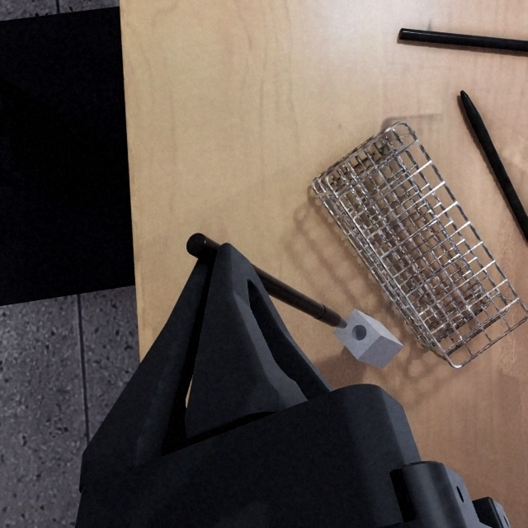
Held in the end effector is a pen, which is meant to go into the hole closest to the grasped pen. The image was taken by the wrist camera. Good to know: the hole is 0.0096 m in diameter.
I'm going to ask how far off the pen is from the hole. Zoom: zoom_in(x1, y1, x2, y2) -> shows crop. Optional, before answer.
zoom_in(290, 280, 390, 380)
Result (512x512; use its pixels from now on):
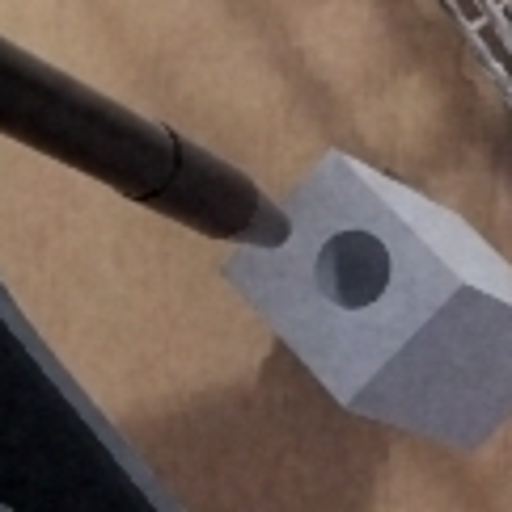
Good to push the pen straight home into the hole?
Not yet. Tilt the pen's back end 4 degrees further from the camera, pivoting on its leading end. Then guide it straight in.
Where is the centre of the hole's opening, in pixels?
(352,269)
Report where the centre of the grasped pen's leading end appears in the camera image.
(284,235)
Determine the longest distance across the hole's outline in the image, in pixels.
81 px
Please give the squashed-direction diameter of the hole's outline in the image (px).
76 px
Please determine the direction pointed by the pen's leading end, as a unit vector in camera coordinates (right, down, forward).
[0.48, 0.29, 0.83]
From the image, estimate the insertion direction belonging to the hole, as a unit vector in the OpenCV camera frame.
[0.55, 0.29, 0.79]
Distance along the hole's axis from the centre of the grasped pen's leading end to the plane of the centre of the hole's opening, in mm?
20.6 mm
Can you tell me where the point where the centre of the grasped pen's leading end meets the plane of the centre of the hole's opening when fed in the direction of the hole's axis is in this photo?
(356,267)
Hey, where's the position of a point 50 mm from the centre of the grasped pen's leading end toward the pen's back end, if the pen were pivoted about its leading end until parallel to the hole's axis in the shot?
(67,136)
